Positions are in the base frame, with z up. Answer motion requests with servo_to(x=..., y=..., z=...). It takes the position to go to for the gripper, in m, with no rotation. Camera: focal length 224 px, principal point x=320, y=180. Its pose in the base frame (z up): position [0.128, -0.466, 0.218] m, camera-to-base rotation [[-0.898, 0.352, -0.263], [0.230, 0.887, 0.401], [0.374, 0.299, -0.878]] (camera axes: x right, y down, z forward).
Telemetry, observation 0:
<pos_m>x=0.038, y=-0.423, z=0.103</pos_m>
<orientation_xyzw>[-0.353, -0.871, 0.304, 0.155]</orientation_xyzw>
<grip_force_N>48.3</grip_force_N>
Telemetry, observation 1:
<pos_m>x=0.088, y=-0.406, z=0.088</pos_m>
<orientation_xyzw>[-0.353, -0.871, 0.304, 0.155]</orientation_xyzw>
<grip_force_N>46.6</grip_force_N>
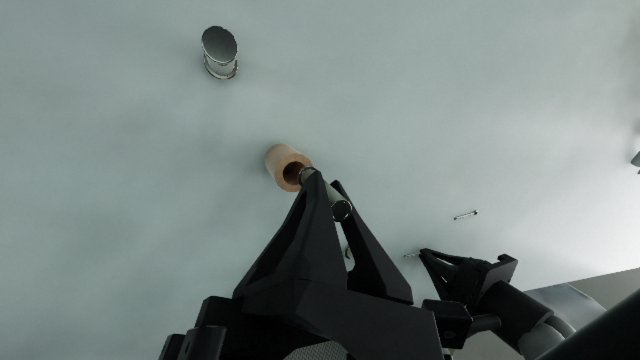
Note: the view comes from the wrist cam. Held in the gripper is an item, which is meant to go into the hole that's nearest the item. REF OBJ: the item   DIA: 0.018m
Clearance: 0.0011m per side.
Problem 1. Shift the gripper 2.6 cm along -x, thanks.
servo_to(x=0.062, y=-0.406, z=0.088)

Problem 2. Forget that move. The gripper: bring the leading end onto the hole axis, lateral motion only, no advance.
servo_to(x=0.095, y=-0.407, z=0.088)
